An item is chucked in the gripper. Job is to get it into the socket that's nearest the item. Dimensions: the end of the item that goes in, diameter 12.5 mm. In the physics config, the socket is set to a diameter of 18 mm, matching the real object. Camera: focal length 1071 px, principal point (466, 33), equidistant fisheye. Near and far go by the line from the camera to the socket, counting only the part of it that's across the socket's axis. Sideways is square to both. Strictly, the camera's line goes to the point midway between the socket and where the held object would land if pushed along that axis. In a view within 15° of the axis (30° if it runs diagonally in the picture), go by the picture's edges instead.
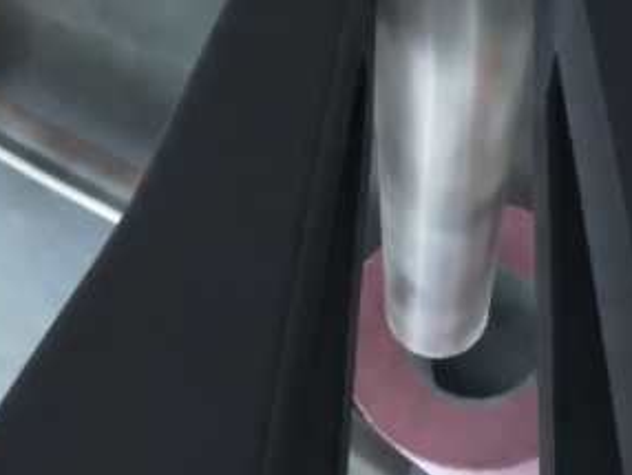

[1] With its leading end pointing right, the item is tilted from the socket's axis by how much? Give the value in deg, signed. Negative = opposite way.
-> -12

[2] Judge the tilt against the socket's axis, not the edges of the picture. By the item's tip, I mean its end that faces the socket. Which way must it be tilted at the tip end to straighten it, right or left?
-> right

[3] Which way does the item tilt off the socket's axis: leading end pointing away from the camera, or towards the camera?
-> Towards

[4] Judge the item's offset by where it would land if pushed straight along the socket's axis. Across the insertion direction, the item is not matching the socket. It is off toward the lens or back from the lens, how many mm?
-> Back from the lens, 2 mm.

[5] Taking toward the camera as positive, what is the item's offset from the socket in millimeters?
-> -2 mm
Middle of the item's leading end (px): (436, 315)
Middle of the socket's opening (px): (478, 332)
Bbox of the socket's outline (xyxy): [411, 268, 546, 398]
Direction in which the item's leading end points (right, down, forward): [-0.05, 0.62, 0.79]
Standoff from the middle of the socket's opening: 8 mm
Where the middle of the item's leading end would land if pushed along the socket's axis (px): (446, 332)
